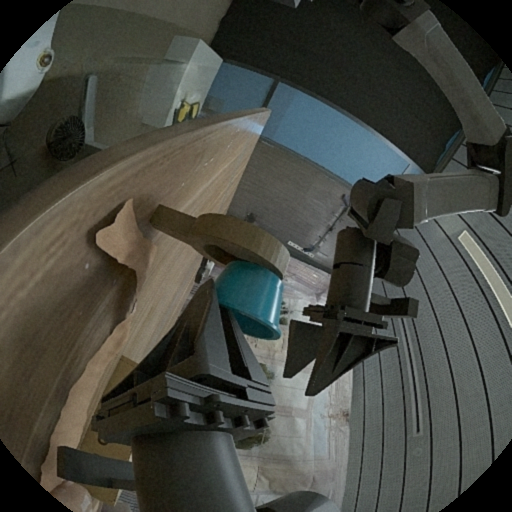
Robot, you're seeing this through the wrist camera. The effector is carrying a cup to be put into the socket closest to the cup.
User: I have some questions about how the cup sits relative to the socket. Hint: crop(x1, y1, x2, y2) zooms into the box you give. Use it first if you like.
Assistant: crop(190, 190, 380, 380)
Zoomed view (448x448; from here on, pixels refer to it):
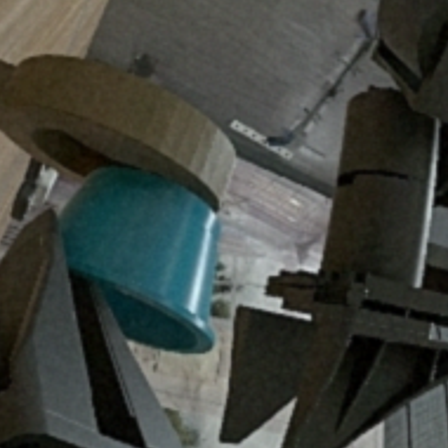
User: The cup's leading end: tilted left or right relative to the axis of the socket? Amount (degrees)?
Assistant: Right, 1 deg
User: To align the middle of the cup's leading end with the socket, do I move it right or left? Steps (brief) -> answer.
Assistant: Leading end at (151, 210), socket at (102, 168)
Gap along the axis ≈ 8.2 mm
Pushed straight in, it lands at (159, 190)
Its miss has a component of 60.8 px right
Scale that way ≈ 2.63 px/mm
Offset = 60.8 / 2.63 = 23.1 mm
Final answer: Left
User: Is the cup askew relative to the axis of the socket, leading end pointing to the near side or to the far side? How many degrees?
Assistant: Far side, 13 deg
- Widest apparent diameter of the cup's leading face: 145 px
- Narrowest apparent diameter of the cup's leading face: 62 px
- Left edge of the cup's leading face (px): (85, 180)
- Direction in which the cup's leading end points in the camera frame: [0.34, -0.79, 0.51]
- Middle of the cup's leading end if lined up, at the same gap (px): (94, 187)
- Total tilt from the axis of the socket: 13 deg
